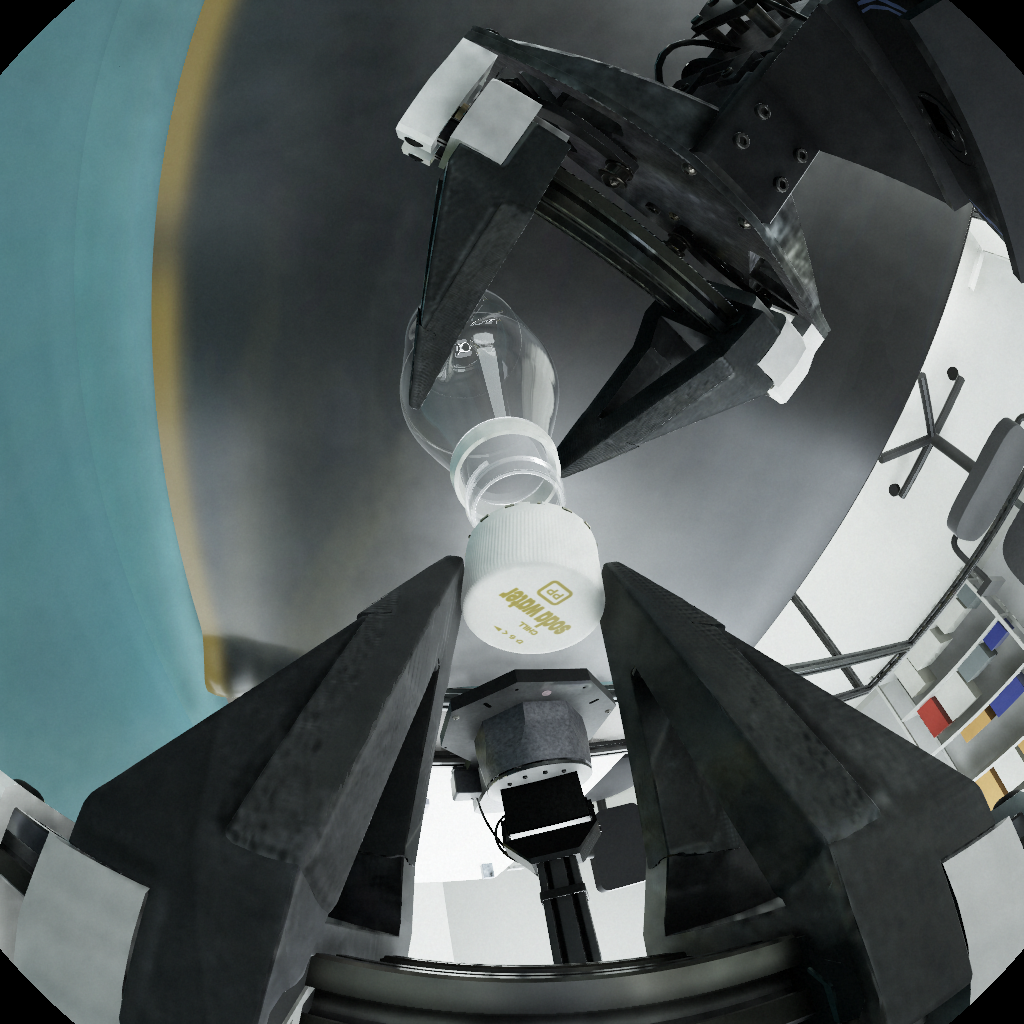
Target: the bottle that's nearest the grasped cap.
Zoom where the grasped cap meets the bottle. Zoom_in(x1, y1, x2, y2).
zoom_in(400, 370, 670, 640)
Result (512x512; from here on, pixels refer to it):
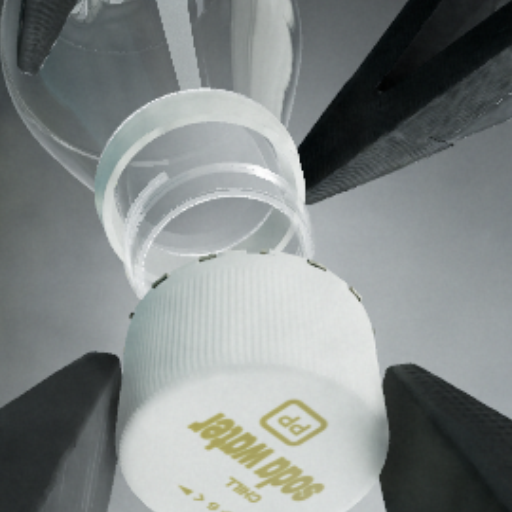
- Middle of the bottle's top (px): (225, 268)
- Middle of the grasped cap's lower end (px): (249, 349)
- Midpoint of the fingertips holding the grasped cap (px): (253, 369)
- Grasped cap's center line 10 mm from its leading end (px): (251, 408)
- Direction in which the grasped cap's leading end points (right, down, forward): [0.01, -0.60, 0.80]
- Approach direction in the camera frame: [-0.17, -0.57, 0.80]
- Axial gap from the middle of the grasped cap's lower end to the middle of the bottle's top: 14.1 mm
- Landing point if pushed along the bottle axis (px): (227, 282)
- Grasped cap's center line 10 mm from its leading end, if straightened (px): (267, 405)
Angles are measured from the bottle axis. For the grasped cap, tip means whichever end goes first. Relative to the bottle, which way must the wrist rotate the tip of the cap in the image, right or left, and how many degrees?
Left, 11 degrees
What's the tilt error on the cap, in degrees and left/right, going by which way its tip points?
11° right
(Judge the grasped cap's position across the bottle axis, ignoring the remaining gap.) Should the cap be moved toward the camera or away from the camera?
toward the camera
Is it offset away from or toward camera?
Away
